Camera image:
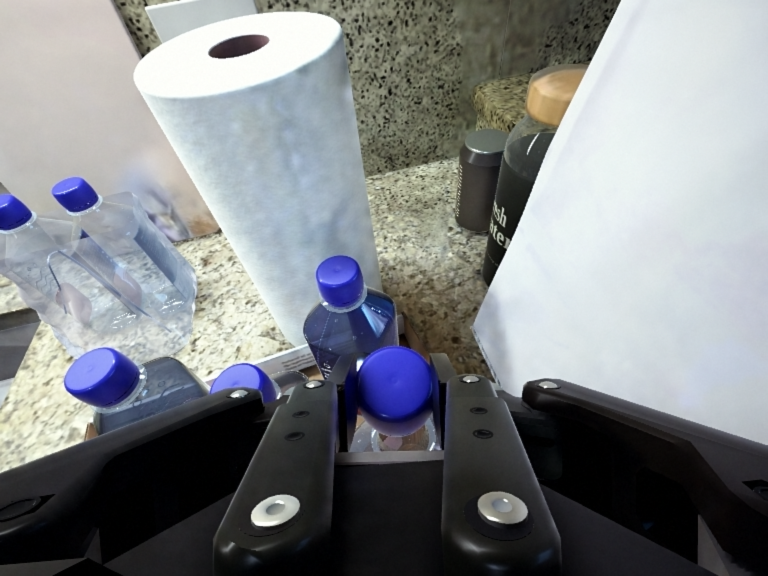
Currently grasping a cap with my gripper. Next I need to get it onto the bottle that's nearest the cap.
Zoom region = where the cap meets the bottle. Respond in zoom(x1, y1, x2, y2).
zoom(340, 350, 480, 490)
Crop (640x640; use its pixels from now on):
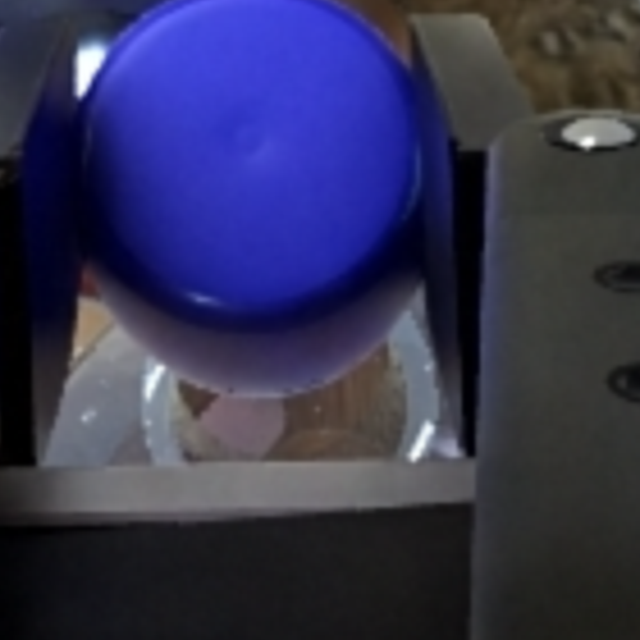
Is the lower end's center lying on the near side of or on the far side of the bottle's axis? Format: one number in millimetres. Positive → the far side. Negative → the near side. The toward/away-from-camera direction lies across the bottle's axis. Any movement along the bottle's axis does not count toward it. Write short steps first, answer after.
Lower end at (258, 228), bottle at (278, 340)
Gap along the axis ≈ 30.0 mm
Pushed straight on, it lands at (277, 340)
Its miss has a component of 0.4 px to the near side
Scale that way ≈ 9.83 px/mm
Offset = 0.4 / 9.83 = 0.0 mm
Answer: 0.0
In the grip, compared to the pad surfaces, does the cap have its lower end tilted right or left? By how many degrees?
1° right
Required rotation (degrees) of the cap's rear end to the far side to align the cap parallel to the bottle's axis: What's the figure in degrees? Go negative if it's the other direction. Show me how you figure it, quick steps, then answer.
If it were straight, the cap would be seen about 22° from end-on
It's seen about 18° from end-on
Its rear end leans 22 - 18 = 4° to the near side, so its lower end points to the far side
Answer: 4
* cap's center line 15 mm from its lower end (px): (251, 169)
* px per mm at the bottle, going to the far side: 9.8
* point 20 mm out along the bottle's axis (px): (266, 269)
